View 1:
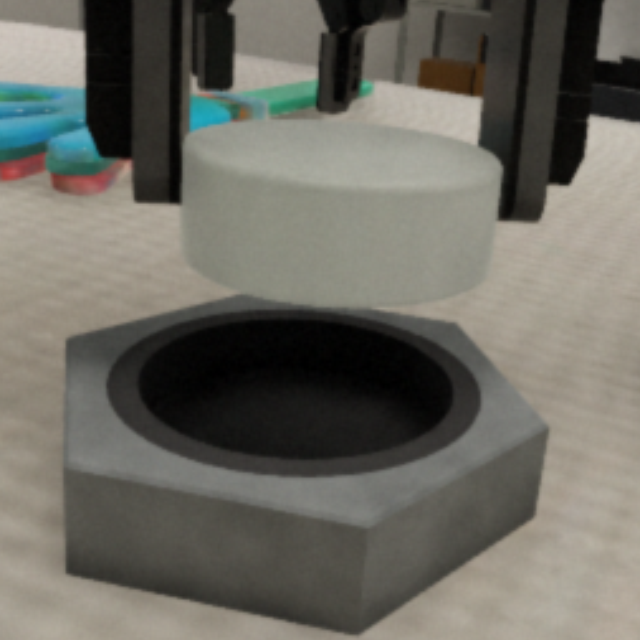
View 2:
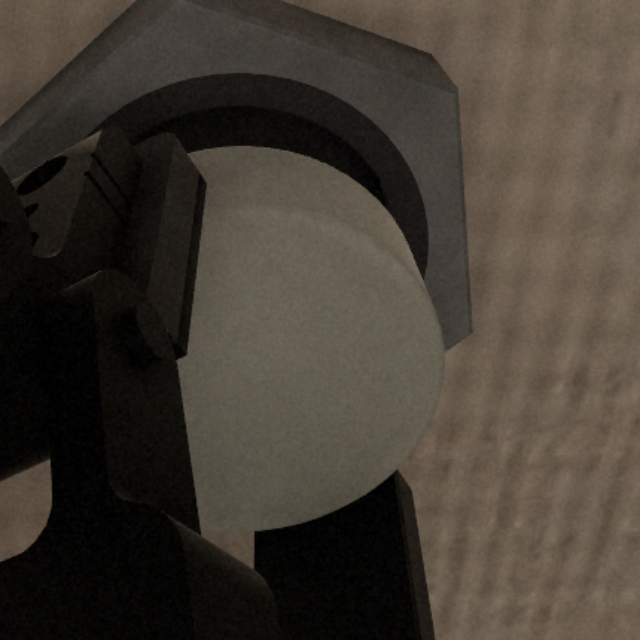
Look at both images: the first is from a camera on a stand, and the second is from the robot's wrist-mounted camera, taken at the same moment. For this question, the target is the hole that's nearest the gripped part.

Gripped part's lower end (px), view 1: (339,256)
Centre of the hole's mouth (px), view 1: (300,378)
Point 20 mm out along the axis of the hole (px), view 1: (307,269)
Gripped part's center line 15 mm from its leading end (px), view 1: (344,166)
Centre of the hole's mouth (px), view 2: (234,266)
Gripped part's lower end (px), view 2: (237,313)
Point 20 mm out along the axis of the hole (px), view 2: (244,330)
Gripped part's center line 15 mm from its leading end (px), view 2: (244,375)
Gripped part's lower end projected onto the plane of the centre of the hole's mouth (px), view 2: (227,238)
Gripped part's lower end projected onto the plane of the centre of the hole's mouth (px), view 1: (329,383)

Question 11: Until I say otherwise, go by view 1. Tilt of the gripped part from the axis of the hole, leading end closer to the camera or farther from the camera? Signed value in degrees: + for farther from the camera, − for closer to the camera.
-1

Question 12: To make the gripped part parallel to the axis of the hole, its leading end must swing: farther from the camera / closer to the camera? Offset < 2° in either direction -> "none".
none

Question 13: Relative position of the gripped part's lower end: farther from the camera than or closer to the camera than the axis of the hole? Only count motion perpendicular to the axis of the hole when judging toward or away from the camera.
Closer

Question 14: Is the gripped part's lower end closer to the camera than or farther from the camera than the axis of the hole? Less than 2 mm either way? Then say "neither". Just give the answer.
neither

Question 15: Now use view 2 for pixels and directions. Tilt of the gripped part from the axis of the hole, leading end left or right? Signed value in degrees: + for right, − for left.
+1
